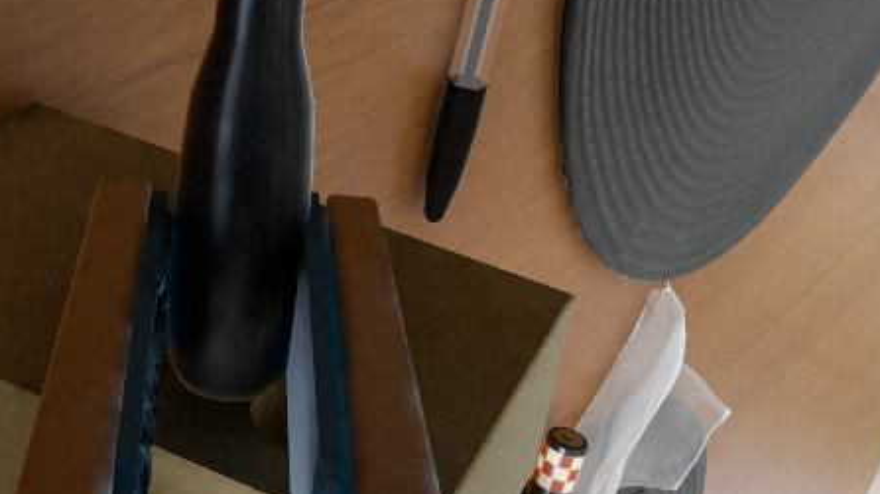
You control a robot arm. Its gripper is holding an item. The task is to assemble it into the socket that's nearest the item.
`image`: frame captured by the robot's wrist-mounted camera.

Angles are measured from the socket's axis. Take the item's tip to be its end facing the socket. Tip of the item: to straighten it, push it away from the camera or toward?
Away
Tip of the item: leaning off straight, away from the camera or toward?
Toward
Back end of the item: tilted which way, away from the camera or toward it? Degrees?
Away from the camera, 9°
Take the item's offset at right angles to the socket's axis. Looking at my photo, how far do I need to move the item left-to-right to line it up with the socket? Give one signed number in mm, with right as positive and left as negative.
+11.3 mm
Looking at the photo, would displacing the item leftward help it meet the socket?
No
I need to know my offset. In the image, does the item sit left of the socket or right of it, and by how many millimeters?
Left of it, 11.3 mm
